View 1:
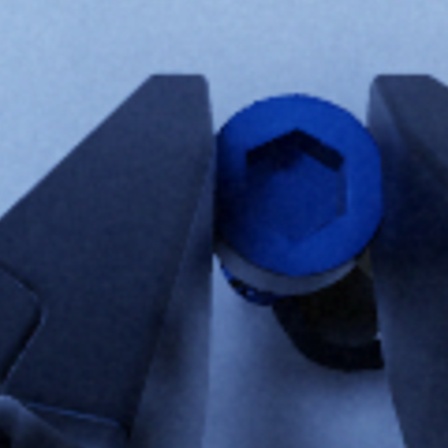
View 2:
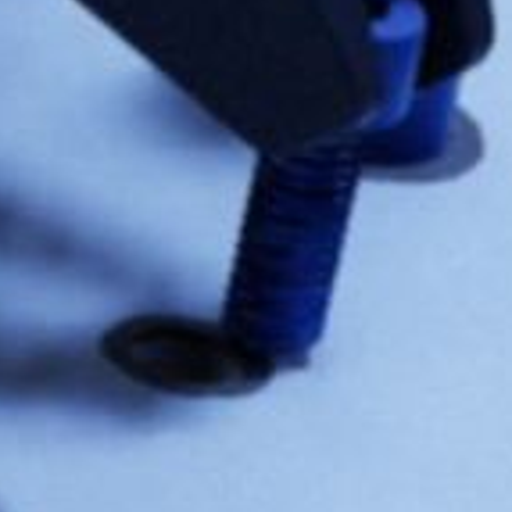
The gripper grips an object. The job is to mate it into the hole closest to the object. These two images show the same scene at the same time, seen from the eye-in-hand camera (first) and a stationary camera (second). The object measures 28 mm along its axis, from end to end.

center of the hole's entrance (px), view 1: (348, 293)
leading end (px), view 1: (265, 256)
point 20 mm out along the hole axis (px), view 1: (384, 251)
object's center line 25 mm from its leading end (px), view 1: (291, 192)
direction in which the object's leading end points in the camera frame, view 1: [-0.01, 0.34, 0.94]
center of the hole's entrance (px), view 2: (187, 355)
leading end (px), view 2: (270, 330)
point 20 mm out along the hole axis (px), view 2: (237, 122)
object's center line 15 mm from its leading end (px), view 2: (310, 157)
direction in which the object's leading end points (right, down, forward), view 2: [-0.23, 0.89, 0.39]
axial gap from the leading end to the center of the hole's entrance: 1.1 mm
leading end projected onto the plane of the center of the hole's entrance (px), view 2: (267, 343)
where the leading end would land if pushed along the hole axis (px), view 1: (264, 259)
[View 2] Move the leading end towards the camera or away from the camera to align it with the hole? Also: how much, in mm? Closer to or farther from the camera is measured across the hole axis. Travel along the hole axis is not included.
towards, 4.8 mm
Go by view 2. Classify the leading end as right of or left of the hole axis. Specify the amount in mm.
right, 5.8 mm
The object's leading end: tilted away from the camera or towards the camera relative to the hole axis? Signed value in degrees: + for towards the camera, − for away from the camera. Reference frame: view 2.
0
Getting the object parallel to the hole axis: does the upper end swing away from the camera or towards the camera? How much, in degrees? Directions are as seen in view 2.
0°
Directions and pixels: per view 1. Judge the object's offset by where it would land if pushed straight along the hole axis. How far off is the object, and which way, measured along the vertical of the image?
2.8 mm toward the top
